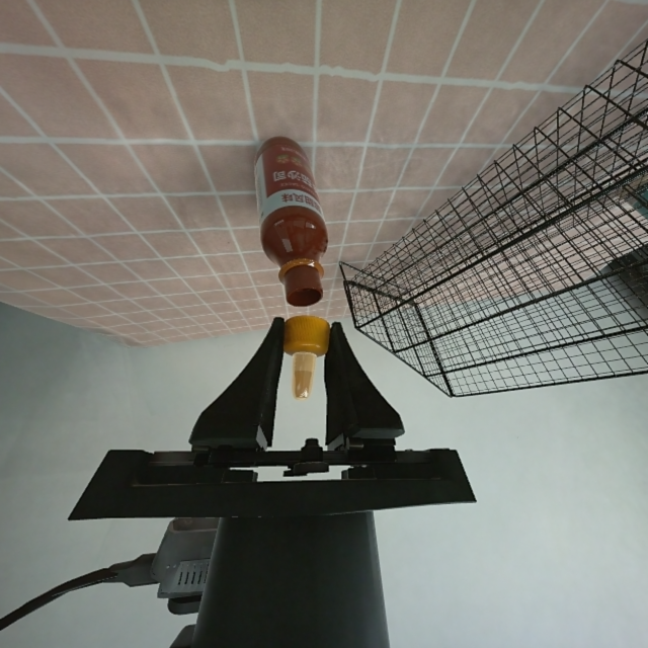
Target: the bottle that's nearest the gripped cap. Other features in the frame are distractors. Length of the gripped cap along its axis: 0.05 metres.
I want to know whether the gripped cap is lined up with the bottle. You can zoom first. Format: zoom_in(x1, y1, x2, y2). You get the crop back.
zoom_in(210, 240, 420, 450)
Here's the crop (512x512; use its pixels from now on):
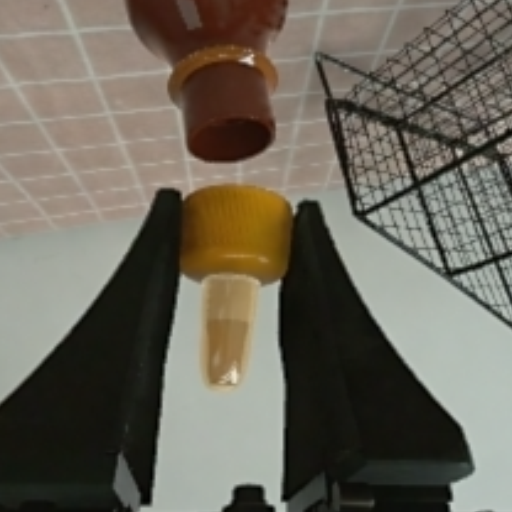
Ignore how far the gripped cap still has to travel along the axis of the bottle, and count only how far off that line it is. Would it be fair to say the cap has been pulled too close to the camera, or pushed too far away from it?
pushed
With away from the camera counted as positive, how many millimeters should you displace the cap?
-16 mm
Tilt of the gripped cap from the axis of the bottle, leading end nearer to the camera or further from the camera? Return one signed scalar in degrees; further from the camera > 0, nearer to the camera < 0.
2
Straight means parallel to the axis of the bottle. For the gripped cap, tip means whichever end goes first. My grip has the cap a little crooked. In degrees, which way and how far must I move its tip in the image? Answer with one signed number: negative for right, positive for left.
12°
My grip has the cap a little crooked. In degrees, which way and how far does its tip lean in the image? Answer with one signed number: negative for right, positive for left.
-12°
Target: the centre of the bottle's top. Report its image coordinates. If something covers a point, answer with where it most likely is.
(232, 141)
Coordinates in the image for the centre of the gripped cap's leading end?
(237, 208)
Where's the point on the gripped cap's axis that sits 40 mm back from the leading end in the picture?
(228, 352)
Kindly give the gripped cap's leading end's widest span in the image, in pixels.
111 px
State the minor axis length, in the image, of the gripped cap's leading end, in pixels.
45 px
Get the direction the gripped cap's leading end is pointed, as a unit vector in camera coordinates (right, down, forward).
[0.02, -0.91, 0.41]
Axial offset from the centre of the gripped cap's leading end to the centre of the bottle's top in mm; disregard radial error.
13 mm
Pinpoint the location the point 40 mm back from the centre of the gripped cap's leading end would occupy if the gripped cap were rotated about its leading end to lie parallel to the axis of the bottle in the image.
(260, 349)
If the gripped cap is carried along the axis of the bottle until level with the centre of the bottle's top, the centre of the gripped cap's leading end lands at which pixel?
(231, 169)
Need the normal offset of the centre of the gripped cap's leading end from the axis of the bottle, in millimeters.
16 mm
